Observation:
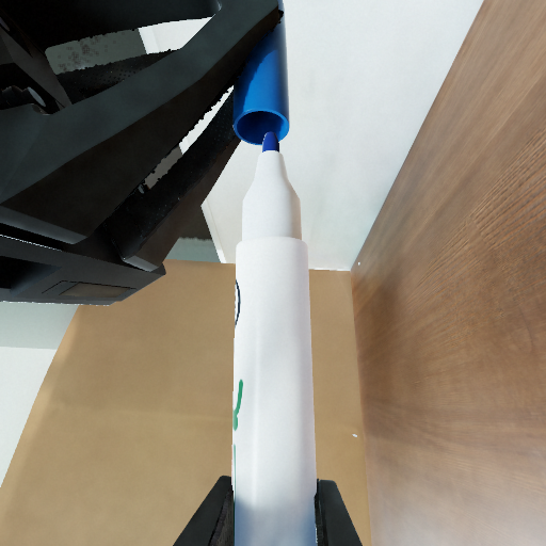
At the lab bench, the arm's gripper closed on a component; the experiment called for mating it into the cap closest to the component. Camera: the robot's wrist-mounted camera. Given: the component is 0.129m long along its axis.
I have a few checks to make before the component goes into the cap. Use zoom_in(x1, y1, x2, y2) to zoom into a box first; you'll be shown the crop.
zoom_in(110, 0, 410, 300)
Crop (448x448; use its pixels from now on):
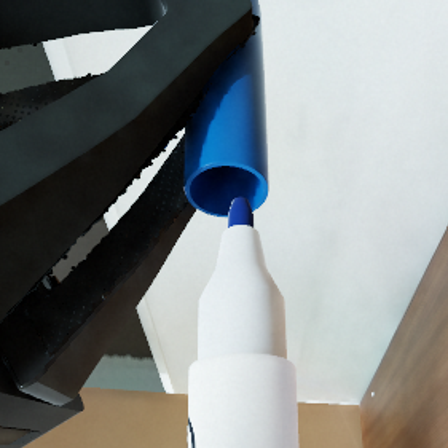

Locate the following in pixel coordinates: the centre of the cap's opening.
(226, 192)

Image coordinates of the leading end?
(240, 198)

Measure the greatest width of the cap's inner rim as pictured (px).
74

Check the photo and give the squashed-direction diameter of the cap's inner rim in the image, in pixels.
49

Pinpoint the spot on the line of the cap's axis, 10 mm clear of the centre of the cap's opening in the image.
(227, 243)

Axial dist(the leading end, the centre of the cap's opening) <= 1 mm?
No

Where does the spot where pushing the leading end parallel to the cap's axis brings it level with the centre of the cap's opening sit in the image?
(239, 152)

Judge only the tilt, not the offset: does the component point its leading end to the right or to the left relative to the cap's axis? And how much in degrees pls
0 deg

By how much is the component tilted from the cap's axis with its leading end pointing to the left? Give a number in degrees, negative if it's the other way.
0

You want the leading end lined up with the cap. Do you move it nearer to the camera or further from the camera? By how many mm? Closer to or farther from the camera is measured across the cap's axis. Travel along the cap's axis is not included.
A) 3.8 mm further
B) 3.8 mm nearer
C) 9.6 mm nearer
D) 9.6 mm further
D

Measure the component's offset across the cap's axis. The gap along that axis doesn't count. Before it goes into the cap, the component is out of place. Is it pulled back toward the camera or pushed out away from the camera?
Pulled back

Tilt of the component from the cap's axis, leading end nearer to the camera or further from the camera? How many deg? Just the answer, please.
1 deg further
